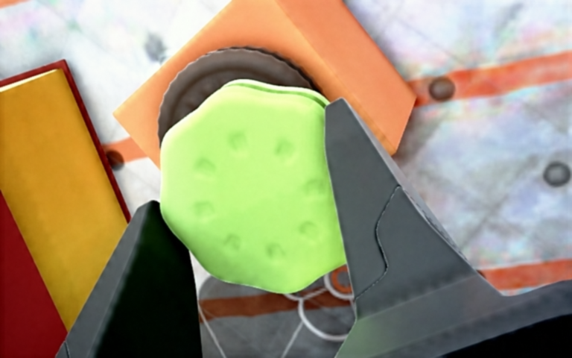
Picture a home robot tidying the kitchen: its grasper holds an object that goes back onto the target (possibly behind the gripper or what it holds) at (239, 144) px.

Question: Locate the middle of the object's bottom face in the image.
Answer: (269, 181)

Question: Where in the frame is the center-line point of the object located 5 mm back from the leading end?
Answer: (263, 190)

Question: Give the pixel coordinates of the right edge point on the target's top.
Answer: (328, 153)

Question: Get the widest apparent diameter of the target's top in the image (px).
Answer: 181 px

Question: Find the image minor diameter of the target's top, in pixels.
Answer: 161 px

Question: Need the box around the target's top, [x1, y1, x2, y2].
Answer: [156, 54, 328, 226]

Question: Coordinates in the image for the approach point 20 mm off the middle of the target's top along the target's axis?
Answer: (211, 172)

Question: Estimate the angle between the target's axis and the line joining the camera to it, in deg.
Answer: 27 degrees

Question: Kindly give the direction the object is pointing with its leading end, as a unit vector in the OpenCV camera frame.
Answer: [0.24, -0.37, 0.90]

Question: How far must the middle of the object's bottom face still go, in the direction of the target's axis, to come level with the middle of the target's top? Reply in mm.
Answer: 25.3 mm

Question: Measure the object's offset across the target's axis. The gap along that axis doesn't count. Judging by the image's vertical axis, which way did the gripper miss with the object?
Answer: Up

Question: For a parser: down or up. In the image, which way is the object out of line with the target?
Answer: up
